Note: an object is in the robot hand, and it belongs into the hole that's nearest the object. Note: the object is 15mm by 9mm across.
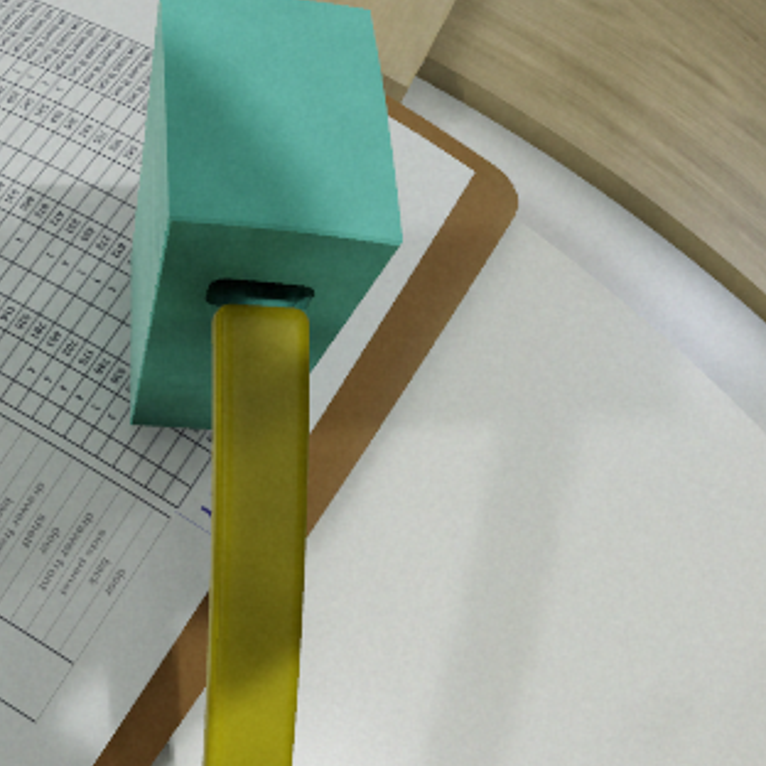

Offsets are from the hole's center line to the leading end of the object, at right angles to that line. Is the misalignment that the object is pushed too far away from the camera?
Yes

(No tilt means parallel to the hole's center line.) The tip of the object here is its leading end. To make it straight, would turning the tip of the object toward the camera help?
No

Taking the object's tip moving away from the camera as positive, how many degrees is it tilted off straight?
-14°
